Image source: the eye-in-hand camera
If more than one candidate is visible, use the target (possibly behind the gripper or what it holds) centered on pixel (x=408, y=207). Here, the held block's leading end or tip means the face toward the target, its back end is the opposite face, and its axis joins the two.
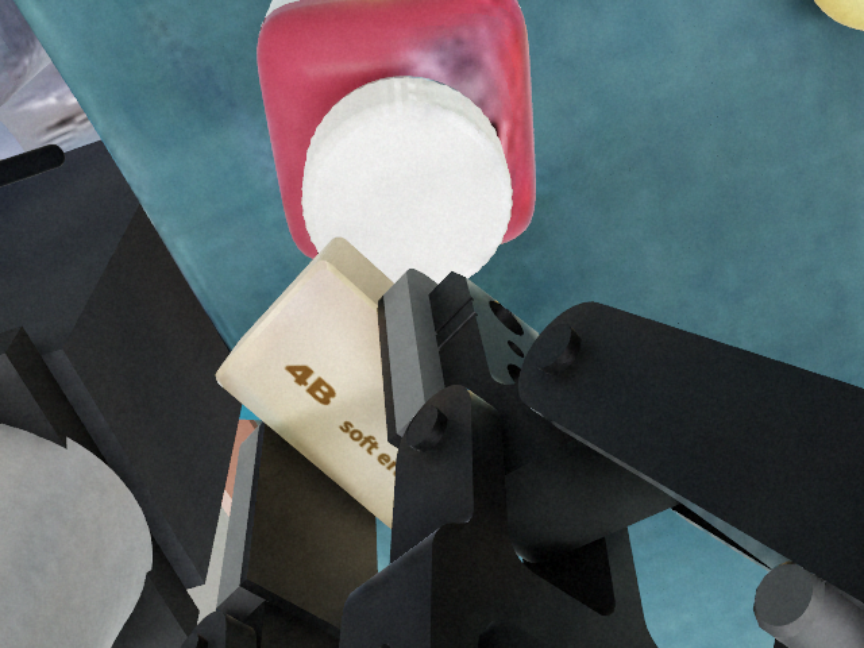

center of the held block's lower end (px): (385, 380)
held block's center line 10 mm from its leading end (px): (376, 408)
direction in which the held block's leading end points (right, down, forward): [0.10, -0.37, 0.92]
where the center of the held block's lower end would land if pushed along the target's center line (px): (383, 277)

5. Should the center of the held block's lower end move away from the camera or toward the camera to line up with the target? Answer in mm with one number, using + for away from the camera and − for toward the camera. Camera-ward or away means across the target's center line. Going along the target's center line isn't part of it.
-14.5

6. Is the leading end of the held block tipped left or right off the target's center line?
right

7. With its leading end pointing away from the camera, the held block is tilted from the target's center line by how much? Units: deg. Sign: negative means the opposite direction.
8

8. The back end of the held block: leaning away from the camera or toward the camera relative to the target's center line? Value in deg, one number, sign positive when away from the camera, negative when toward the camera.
-8

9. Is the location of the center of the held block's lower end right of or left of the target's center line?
left

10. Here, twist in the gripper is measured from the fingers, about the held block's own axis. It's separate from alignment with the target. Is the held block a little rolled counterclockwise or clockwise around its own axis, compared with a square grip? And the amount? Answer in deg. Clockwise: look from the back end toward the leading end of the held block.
clockwise, 1 deg
